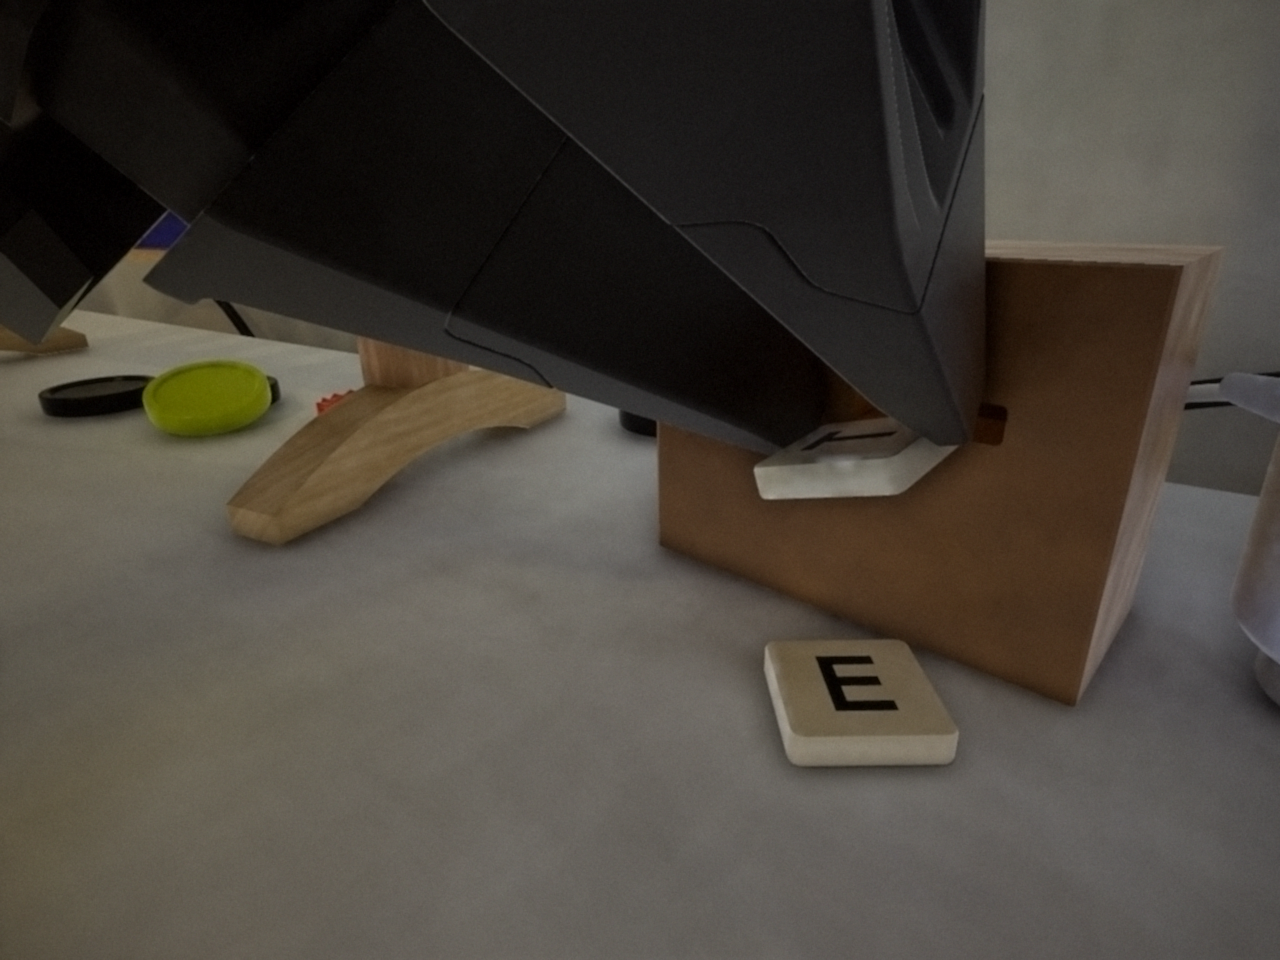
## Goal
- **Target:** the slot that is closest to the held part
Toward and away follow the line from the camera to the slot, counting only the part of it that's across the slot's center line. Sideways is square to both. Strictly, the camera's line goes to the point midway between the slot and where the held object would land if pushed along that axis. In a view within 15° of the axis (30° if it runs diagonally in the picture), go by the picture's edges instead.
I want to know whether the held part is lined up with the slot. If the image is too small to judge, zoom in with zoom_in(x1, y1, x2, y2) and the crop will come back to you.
zoom_in(740, 270, 1110, 640)
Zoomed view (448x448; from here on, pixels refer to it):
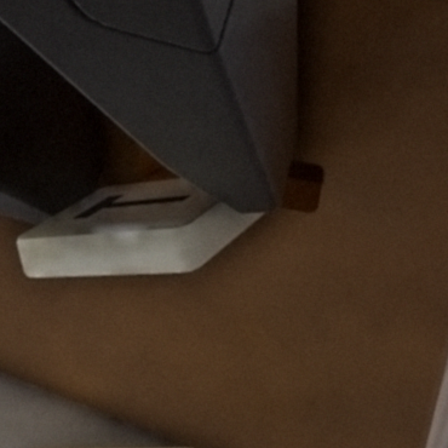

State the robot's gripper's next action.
Swing the held part's rear end 3° toward the top of the picture, pivoting on its leading end. Roll it 17° clockwise, as seen from its rear end. Move the held part 5.0 mm nearer to the camera. Then push it straight in.
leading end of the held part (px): (181, 196)
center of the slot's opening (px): (224, 172)
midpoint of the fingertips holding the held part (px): (153, 195)
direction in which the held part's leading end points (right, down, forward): [0.66, -0.34, 0.67]
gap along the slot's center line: 1.2 mm
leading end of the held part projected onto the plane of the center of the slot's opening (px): (186, 194)
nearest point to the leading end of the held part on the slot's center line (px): (219, 174)
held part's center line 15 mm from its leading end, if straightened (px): (114, 232)
